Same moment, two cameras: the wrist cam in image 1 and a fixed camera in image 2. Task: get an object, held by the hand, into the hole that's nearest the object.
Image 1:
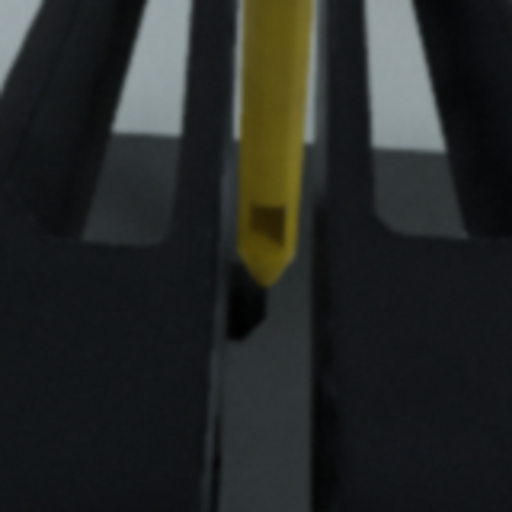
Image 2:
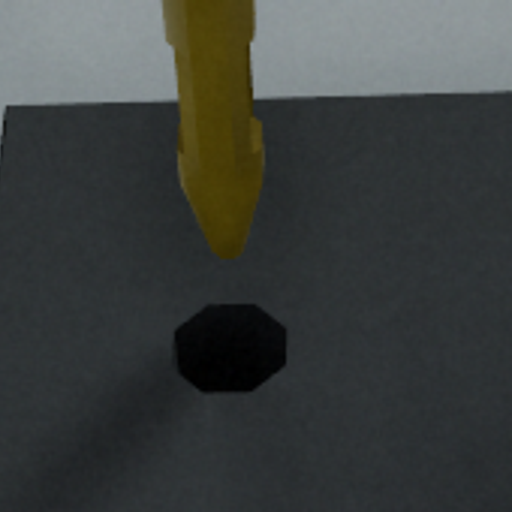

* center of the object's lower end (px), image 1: [265, 276]
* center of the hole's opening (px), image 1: [227, 299]
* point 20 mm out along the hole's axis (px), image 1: [231, 228]
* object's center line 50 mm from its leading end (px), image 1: [275, 65]
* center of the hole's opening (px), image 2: [229, 348]
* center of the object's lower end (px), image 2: [228, 249]
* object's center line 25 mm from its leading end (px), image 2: [211, 37]
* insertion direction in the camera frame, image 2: [0.10, 0.51, 0.85]
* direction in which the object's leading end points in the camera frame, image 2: [0.10, 0.50, 0.86]
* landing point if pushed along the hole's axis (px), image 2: [233, 308]
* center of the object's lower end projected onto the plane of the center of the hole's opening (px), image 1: [263, 303]

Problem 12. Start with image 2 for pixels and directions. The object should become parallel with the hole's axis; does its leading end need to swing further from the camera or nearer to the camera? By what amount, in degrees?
nearer, 1 deg

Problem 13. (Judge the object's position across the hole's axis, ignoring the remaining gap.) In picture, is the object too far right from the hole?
Yes

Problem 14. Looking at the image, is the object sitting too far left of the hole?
No

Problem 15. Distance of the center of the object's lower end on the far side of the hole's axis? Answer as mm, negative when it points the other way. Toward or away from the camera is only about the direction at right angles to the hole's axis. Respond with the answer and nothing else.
4.6

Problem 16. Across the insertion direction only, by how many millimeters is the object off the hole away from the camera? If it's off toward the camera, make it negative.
+4.6 mm

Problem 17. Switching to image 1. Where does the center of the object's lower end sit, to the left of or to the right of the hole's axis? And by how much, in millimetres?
right, 4.7 mm

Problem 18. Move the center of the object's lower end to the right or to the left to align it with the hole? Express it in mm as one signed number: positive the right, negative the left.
-4.7
